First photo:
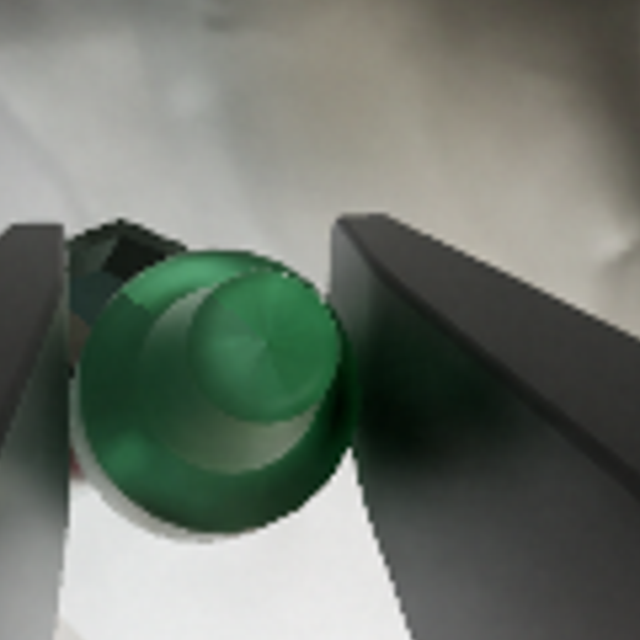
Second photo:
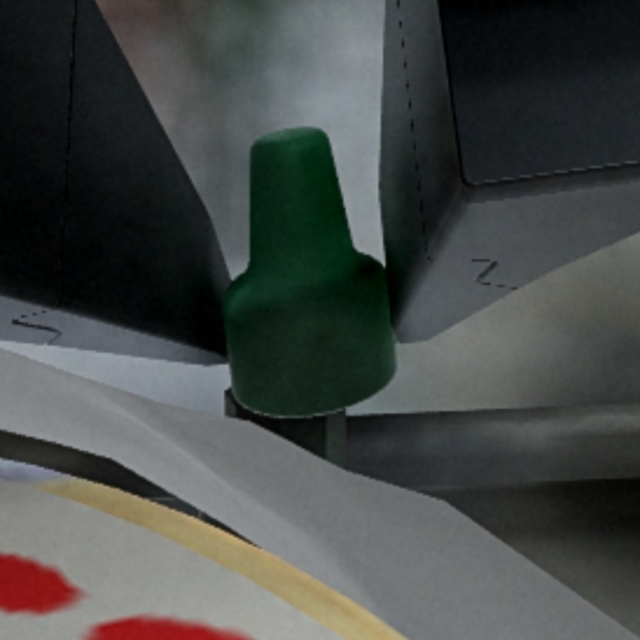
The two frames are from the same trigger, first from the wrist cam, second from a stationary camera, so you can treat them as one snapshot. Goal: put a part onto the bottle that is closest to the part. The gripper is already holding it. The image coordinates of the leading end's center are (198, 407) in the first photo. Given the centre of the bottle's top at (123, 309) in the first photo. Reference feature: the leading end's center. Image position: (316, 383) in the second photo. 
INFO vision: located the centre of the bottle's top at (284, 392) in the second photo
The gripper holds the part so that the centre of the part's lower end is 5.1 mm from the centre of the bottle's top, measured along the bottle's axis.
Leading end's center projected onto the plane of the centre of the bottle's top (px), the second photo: (315, 421)
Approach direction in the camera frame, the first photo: [-0.17, 0.40, 0.90]
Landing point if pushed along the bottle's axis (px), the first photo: (183, 419)
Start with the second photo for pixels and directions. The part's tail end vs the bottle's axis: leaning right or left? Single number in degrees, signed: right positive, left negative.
-9
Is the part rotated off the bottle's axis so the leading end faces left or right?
Right
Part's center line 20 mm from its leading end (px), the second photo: (290, 226)
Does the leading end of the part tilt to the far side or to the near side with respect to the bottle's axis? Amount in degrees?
Far side, 2 degrees
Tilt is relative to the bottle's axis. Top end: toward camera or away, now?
toward
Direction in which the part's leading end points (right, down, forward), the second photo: [0.16, 0.91, 0.37]
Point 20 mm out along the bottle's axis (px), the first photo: (175, 240)
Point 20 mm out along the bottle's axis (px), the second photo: (284, 244)
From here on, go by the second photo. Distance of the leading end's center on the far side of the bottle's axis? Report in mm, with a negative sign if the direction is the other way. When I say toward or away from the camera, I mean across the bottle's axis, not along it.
-9.3
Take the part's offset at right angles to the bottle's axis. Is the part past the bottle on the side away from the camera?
No
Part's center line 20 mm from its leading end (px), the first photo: (222, 365)
